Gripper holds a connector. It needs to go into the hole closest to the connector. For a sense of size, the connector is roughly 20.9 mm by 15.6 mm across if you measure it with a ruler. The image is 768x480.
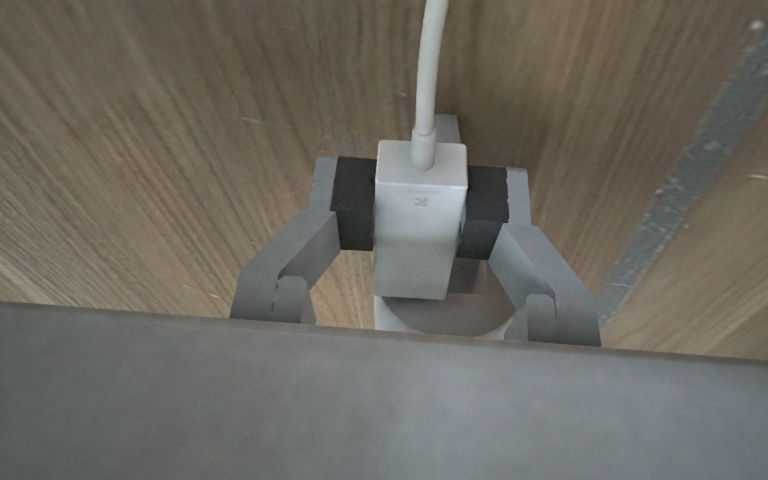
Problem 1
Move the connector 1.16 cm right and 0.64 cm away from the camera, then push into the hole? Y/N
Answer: Yes. It's already straight, so go ahead.
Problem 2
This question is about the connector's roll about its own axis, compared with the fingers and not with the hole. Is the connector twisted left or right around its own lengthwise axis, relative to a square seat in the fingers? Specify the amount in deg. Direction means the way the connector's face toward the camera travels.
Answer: right, 1°
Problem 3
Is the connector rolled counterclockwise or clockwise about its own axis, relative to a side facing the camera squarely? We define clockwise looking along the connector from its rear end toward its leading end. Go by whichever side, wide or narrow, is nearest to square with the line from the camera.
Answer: counterclockwise
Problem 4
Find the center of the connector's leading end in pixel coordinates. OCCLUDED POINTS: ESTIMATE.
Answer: (410, 276)
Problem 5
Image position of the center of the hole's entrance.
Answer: (450, 268)
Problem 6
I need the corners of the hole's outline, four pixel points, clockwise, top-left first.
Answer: (413, 243), (484, 246), (488, 294), (413, 291)
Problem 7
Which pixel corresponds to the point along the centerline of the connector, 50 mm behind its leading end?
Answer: (420, 158)
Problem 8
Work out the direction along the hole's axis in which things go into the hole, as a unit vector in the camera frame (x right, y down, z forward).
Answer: [0.00, 0.56, 0.83]
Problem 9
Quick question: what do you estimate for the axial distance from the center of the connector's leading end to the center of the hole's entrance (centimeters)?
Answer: 0.28 cm
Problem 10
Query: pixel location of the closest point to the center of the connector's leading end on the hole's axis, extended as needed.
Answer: (451, 263)
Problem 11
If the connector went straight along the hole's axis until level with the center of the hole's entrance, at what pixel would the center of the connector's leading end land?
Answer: (409, 280)
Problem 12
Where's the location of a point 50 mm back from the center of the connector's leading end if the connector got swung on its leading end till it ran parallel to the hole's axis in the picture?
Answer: (419, 162)
